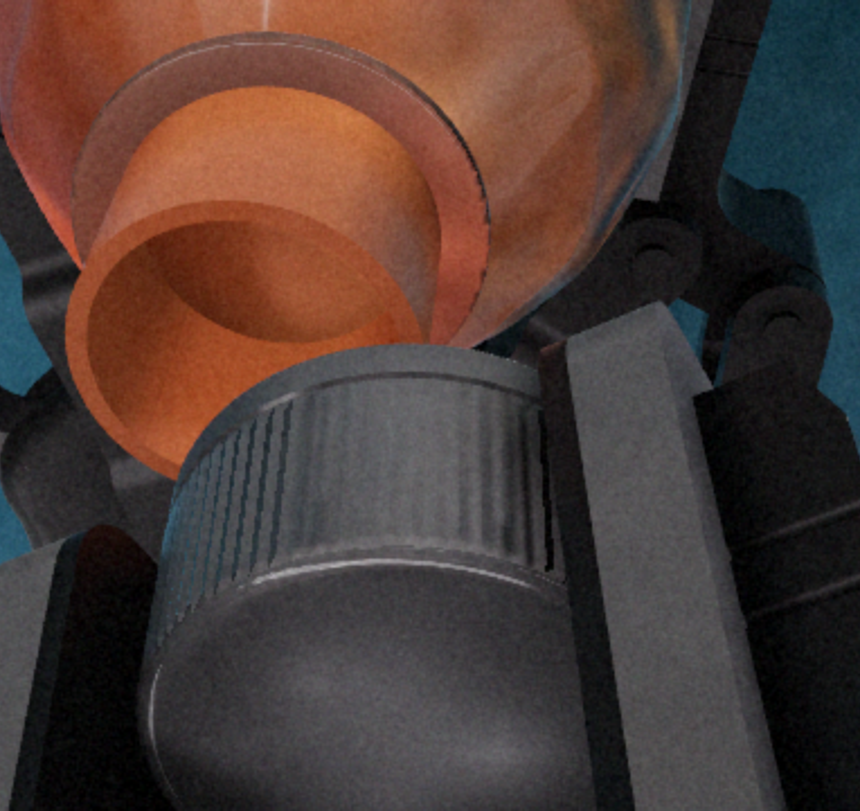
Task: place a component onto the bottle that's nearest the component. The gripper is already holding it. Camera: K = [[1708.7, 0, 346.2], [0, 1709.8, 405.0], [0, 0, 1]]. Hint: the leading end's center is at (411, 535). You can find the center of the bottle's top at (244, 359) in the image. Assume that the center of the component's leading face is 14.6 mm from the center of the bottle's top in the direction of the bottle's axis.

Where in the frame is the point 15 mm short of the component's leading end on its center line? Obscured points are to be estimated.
(406, 721)

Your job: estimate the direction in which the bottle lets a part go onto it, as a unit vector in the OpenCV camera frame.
[0.11, -0.59, 0.80]

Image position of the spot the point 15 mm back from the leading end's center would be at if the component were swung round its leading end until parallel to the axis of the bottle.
(390, 714)

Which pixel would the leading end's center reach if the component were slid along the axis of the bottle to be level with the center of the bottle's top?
(427, 396)

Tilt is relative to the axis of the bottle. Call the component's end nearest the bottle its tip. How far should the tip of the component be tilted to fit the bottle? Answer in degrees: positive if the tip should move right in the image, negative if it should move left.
+4°

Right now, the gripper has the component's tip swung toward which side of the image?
Left

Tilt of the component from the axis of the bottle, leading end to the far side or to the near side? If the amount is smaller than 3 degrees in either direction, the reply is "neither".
neither

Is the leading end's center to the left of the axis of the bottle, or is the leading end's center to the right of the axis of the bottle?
right

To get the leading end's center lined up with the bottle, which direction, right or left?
left
